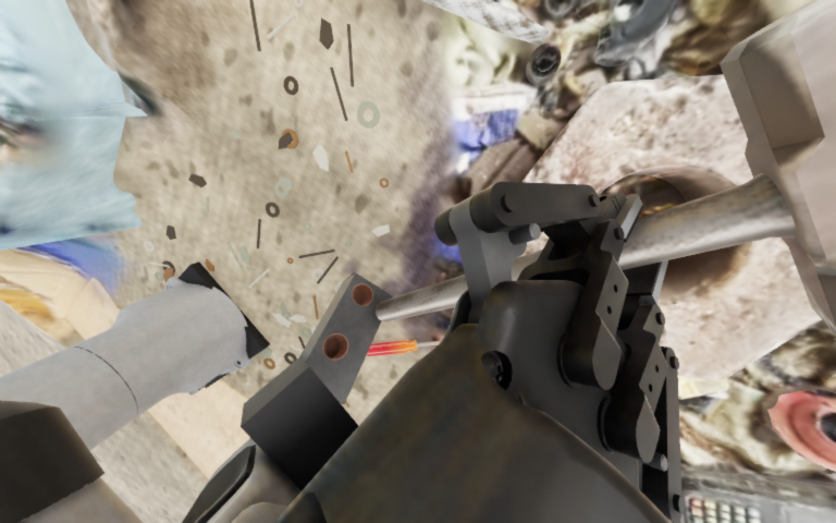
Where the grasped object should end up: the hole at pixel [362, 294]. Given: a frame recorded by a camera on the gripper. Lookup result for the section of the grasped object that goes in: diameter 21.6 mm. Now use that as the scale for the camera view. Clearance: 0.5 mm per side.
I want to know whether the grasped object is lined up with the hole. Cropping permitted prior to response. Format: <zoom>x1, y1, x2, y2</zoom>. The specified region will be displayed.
<zoom>330, 250, 450, 370</zoom>
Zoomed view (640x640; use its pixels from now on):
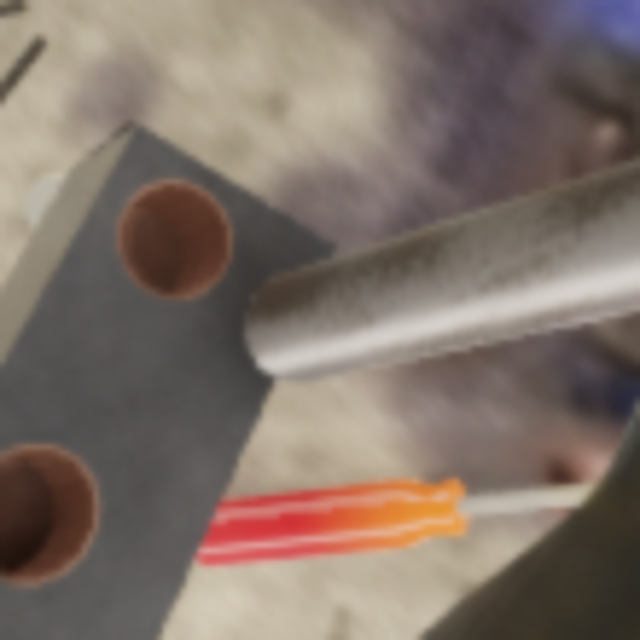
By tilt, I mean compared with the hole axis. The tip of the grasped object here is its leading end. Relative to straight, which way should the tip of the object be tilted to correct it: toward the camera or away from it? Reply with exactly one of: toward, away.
away
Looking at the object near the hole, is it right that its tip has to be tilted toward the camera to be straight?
No
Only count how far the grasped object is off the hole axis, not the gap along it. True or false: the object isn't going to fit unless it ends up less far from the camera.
True
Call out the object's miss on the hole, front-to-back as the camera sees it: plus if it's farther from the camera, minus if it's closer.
+9.5 mm
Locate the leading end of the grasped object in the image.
[287, 329]
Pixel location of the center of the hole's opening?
[175, 239]
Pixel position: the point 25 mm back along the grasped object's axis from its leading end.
[363, 309]
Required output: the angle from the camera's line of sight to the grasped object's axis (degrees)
35
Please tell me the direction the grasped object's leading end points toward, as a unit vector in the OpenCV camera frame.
[-0.65, 0.29, 0.70]
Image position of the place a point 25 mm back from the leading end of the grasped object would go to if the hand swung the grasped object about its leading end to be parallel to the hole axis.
[347, 312]
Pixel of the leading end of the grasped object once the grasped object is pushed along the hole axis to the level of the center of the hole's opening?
[256, 338]
